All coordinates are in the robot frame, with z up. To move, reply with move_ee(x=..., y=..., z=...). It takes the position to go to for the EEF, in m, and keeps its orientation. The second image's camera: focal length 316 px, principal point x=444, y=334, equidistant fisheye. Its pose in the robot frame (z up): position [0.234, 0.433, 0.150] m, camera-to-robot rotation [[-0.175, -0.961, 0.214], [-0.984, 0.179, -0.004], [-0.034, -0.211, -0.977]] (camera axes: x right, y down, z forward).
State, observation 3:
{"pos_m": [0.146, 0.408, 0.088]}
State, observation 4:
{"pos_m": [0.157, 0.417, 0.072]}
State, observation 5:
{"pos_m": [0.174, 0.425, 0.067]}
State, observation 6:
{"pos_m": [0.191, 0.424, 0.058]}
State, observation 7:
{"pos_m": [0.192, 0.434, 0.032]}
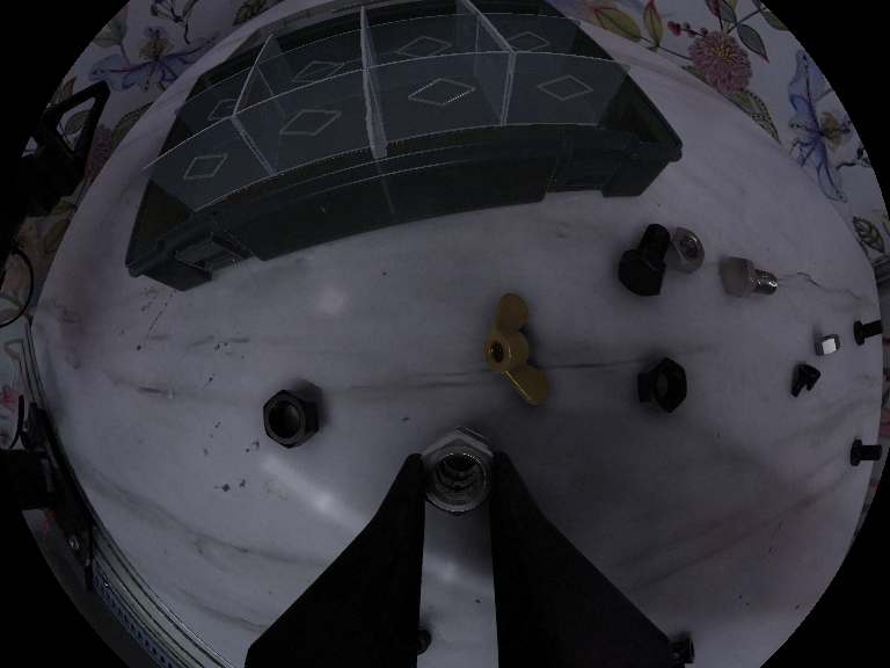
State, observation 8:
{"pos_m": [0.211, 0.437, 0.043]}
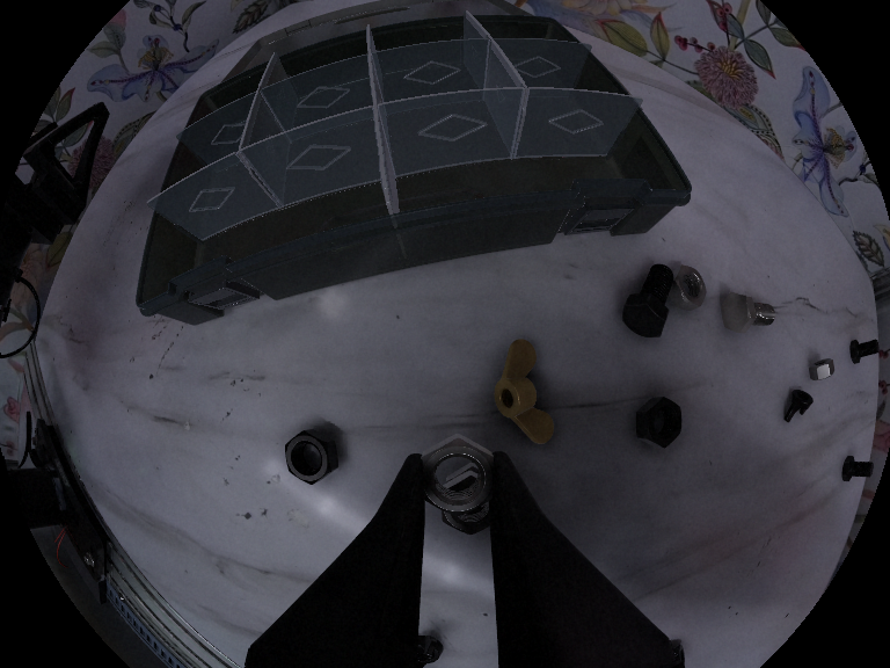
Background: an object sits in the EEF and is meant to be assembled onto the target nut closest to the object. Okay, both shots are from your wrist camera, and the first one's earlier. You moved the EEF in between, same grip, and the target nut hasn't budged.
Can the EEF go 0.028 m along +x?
move_ee(x=0.239, y=0.437, z=0.043)
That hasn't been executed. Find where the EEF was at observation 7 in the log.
[0.192, 0.434, 0.032]
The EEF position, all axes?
[0.211, 0.437, 0.043]
